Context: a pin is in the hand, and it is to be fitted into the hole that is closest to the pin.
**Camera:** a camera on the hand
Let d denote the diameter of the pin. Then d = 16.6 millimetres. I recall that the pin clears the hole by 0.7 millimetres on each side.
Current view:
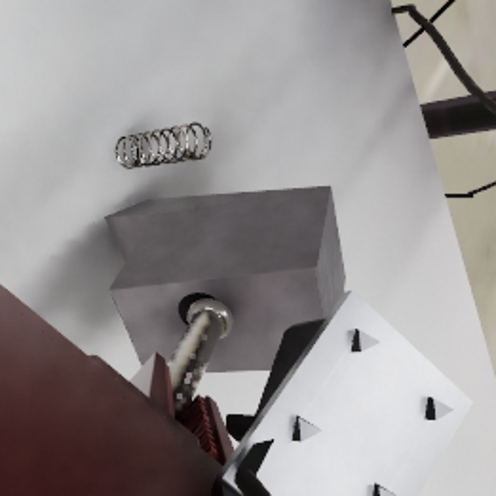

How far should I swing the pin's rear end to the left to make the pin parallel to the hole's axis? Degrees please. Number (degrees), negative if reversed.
-4

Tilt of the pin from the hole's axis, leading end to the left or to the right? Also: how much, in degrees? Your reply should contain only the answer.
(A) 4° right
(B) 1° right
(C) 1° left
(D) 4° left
A

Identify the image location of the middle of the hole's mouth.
(201, 312)

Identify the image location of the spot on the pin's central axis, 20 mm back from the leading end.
(194, 350)

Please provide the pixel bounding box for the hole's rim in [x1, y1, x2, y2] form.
[178, 292, 225, 331]

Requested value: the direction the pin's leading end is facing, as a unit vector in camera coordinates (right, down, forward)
[0.35, -0.60, 0.72]

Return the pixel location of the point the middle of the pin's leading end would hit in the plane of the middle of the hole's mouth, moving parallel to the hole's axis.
(213, 311)

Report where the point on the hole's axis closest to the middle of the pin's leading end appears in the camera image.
(199, 317)

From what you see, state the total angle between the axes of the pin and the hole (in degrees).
4
